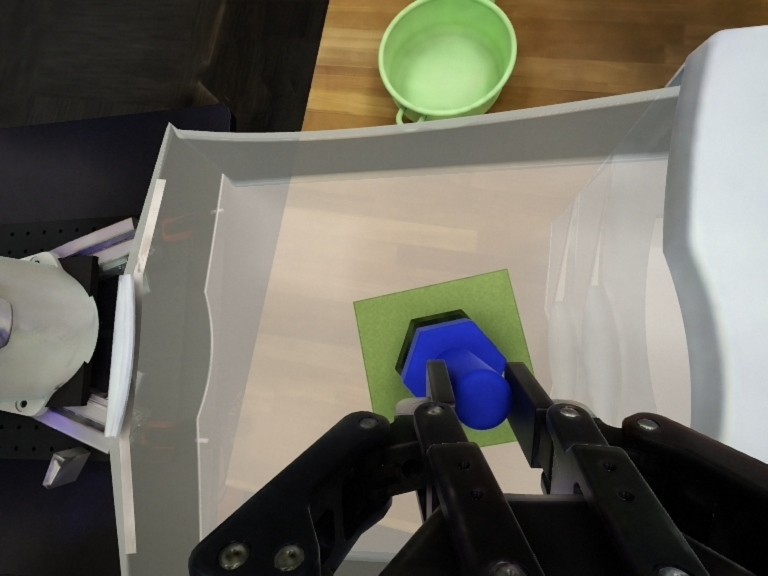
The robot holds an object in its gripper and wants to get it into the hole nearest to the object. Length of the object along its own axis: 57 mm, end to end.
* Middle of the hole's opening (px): [445, 358]
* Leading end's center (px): [449, 365]
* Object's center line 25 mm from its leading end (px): [462, 378]
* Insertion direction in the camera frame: [0.15, 0.16, 0.98]
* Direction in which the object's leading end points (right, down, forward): [-0.06, -0.05, 1.00]

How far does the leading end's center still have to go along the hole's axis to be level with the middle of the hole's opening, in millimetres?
Can't tell exactly when looking along the axis: about 0 to 15 mm. A side view would help.
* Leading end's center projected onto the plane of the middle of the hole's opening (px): [449, 364]

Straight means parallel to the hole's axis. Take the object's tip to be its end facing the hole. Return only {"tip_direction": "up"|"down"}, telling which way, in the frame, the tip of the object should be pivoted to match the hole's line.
{"tip_direction": "down"}

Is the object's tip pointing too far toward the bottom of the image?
No

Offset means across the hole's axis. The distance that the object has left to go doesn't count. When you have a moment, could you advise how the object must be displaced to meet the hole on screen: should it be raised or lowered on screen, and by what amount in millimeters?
Raised, 3 mm

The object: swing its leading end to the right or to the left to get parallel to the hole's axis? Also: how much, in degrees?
12.0° right

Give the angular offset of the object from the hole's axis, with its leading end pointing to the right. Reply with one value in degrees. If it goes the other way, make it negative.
-12.0
